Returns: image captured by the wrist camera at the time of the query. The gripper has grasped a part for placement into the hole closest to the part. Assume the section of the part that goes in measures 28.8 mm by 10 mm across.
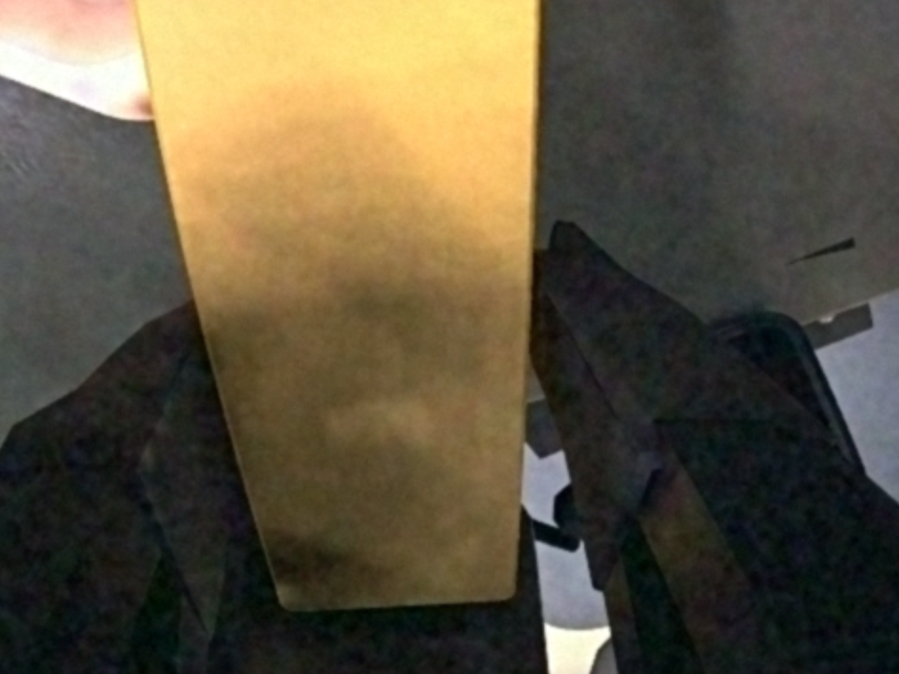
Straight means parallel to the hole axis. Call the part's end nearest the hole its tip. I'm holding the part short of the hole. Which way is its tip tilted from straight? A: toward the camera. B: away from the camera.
A
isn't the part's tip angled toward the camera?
yes
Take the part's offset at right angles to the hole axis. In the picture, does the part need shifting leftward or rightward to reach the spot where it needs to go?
It needs shifting leftward.
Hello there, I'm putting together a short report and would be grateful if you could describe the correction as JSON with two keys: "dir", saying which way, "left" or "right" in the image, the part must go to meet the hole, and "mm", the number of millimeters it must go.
{"dir": "left", "mm": 4.7}
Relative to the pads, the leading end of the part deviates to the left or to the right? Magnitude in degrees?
0°
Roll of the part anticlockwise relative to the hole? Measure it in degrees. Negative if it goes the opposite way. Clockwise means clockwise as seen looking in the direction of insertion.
0
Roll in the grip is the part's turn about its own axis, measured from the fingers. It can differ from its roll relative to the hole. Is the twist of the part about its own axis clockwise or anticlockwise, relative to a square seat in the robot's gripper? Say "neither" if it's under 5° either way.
neither
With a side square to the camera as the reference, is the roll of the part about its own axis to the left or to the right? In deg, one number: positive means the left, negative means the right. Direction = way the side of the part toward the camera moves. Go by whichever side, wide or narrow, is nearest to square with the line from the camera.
5
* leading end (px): (397, 576)
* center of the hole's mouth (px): (355, 591)
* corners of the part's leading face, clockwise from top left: (289, 553), (506, 541), (515, 600), (282, 613)
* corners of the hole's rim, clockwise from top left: (247, 546), (463, 566), (467, 636), (238, 617)
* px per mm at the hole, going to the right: 7.6
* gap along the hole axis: 0.50 cm
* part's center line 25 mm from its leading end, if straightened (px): (438, 450)
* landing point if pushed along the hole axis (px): (391, 595)
